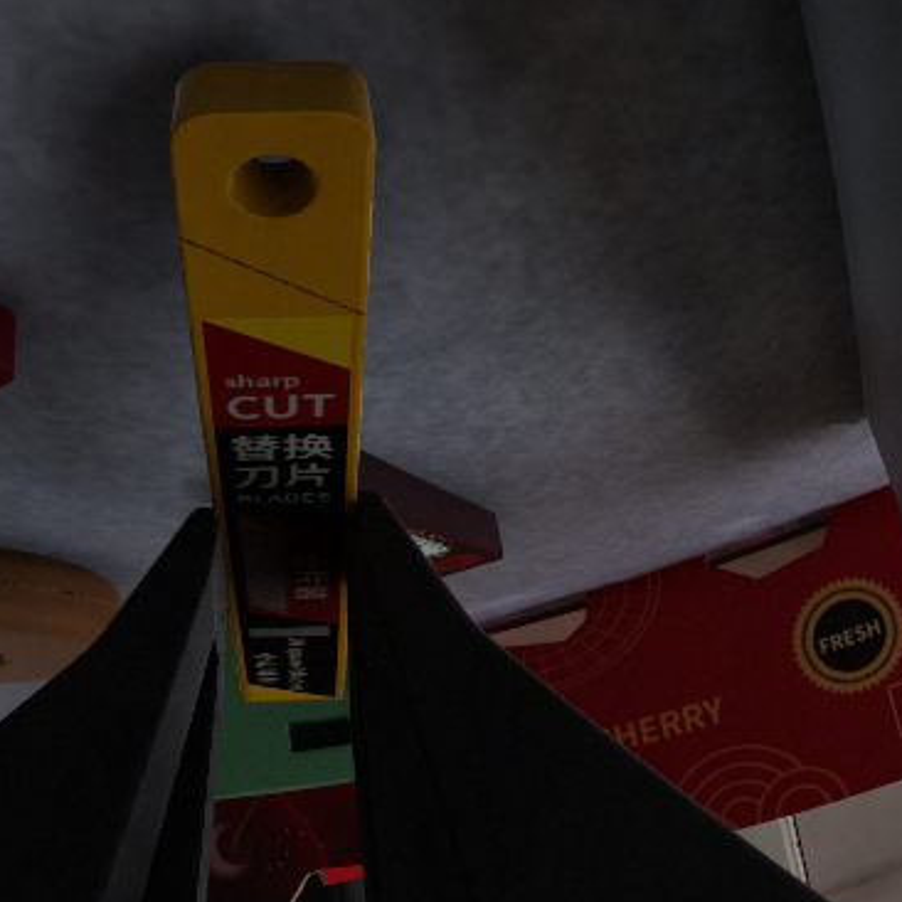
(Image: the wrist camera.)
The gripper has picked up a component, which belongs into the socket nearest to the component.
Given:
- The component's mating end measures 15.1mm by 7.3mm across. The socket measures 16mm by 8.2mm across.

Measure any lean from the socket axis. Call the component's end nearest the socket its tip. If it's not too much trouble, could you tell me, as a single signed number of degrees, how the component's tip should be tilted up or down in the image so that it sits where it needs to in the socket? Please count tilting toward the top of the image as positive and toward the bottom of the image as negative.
+15°
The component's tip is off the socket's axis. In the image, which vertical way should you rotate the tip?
Up
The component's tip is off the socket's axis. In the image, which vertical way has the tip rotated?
Down
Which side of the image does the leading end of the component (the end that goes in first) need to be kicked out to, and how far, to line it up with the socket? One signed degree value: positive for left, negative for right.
-2°
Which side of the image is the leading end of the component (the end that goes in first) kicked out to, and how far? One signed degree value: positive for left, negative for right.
2°
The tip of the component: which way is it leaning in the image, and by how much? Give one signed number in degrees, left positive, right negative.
2°
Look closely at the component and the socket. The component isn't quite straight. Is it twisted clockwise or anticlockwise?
clockwise
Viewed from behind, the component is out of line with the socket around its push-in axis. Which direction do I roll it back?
Counterclockwise
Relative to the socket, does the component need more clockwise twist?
No.
